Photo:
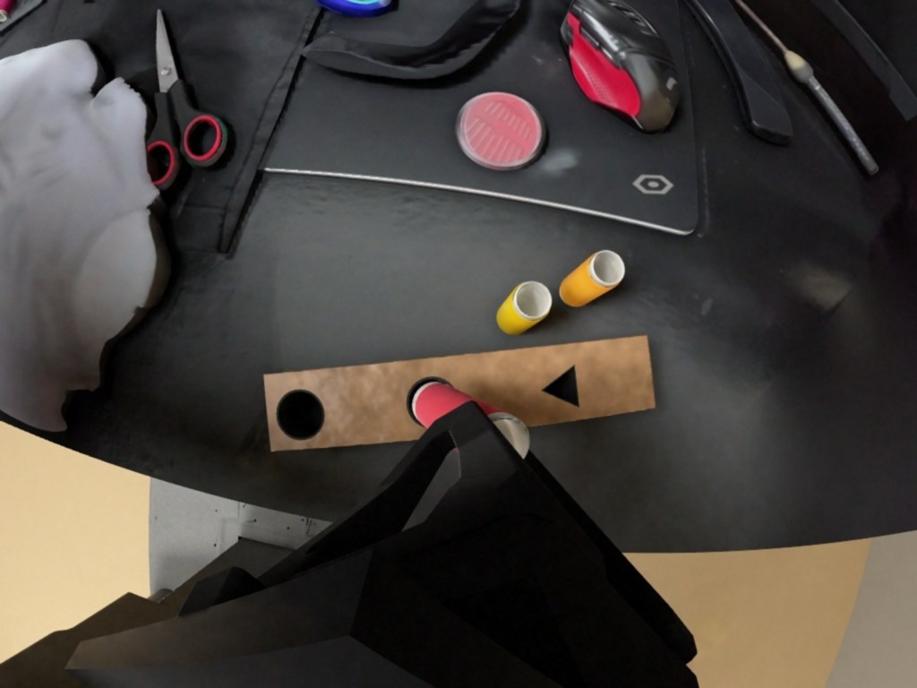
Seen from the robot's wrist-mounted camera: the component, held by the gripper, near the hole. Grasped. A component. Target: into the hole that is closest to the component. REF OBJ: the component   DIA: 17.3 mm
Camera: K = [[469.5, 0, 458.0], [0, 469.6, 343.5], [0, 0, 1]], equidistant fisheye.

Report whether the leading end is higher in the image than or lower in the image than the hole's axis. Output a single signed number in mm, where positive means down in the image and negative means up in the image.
-0.5
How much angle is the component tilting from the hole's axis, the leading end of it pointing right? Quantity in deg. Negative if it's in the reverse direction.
-19
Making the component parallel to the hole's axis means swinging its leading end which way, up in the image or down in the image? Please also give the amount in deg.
10 degrees down
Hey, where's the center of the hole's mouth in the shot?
(432, 402)
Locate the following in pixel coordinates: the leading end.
(433, 403)
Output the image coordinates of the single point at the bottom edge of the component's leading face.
(432, 425)
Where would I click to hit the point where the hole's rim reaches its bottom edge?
(432, 426)
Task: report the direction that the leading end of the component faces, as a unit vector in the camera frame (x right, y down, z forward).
[-0.37, -0.08, 0.93]
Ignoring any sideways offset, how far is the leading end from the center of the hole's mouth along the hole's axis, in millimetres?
Unclear from nearly end-on: roughly 31 to 53 mm. A look from the side would settle it.
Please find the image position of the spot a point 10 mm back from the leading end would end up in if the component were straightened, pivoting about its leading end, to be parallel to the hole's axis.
(433, 404)
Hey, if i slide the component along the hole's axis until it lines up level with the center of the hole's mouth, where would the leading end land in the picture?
(433, 401)
